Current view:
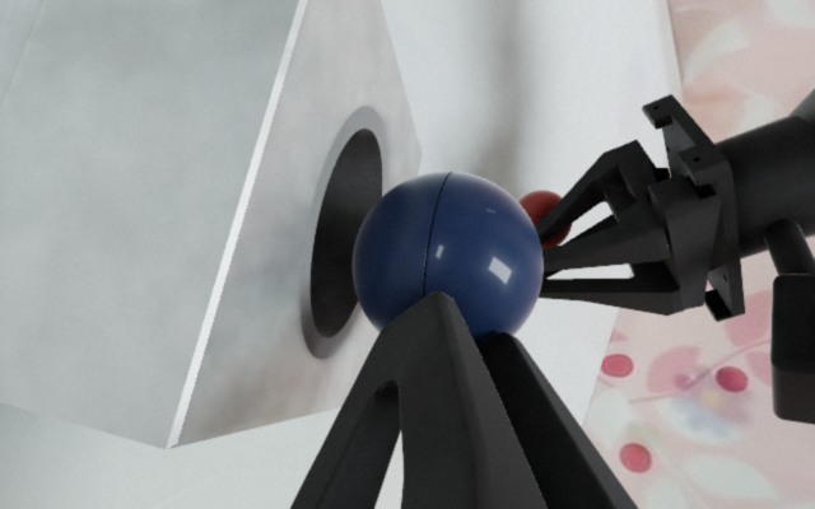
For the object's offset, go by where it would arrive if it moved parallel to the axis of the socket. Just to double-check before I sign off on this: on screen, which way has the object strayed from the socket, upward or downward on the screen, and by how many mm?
Downward, 4 mm
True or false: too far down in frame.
True
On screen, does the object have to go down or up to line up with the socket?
Up
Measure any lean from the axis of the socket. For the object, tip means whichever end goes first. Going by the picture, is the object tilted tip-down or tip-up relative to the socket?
tip-down
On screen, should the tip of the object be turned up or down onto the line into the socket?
up
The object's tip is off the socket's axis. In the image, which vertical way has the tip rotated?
Down
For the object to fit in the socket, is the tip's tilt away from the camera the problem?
Yes
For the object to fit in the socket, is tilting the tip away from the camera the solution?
No
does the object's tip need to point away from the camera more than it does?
no
